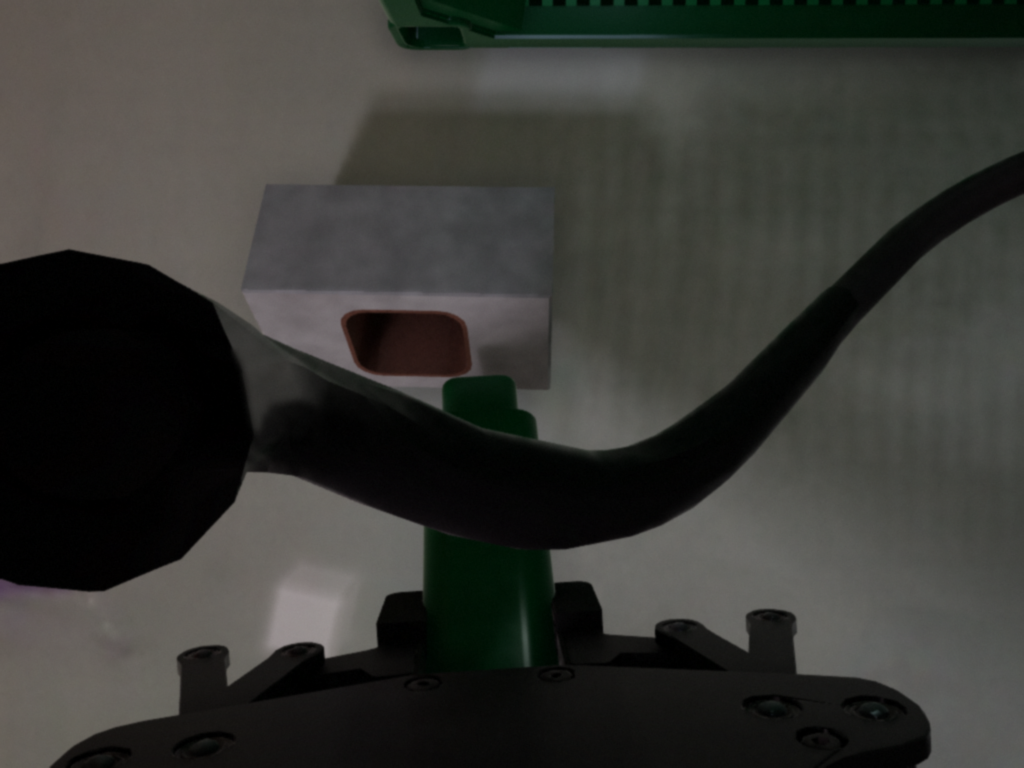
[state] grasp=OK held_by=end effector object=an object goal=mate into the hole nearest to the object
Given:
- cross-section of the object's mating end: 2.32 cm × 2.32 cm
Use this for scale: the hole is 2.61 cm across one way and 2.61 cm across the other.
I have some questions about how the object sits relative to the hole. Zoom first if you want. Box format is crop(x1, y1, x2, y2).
crop(210, 180, 790, 760)
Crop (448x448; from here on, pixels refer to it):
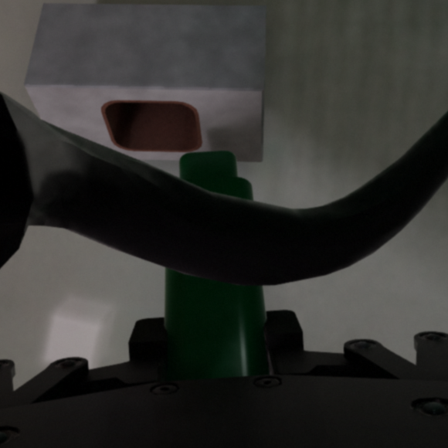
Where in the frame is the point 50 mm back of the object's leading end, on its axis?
(216, 323)
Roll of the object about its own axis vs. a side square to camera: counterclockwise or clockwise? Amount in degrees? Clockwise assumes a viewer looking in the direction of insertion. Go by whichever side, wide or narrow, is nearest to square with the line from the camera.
Counterclockwise, 1°
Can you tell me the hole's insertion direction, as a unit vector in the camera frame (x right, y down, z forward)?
[0.04, -0.87, 0.50]
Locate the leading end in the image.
(208, 169)
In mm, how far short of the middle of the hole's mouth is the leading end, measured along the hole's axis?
13.6 mm
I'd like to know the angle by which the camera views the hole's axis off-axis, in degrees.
58°
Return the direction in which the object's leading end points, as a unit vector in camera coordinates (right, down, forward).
[-0.06, -0.71, 0.70]
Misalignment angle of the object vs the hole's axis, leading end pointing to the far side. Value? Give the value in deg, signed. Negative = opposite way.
15
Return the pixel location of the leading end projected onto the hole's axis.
(148, 167)
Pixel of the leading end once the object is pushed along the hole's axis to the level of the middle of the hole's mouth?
(211, 129)
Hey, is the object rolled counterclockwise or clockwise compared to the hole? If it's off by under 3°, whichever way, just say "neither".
neither
